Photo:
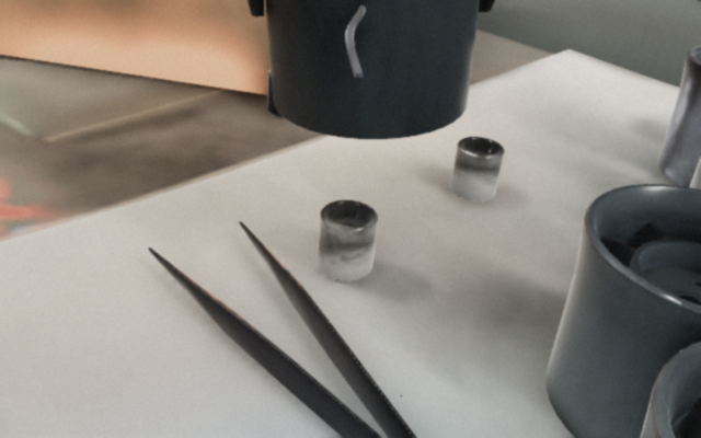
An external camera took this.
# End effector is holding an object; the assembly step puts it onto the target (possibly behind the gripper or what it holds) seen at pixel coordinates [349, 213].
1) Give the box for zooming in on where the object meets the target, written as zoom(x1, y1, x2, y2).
zoom(220, 20, 580, 380)
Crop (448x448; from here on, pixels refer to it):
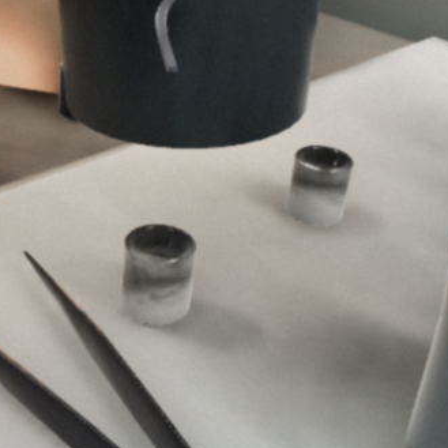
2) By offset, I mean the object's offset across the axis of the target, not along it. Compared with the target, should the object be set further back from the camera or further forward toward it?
Further back
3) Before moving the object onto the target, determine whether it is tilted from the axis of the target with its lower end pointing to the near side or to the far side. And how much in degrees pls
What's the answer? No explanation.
Far side, 1 deg
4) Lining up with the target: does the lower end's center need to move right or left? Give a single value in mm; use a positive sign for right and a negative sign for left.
-3
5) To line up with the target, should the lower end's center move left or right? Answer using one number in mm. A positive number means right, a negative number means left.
-3
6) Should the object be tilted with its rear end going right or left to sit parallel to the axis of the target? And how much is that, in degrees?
Right, 4 deg
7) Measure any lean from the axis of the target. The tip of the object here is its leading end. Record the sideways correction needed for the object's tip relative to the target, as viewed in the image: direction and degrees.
Left, 4°
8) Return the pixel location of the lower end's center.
[186, 97]
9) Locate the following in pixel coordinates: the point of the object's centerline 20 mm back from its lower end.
[188, 6]
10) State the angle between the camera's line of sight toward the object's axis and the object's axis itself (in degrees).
68 deg
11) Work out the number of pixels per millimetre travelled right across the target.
4.1
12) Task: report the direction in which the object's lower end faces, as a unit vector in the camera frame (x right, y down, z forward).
[-0.01, 0.85, 0.53]
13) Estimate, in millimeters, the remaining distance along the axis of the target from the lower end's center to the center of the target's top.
40 mm
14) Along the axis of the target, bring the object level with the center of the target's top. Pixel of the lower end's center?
[170, 252]
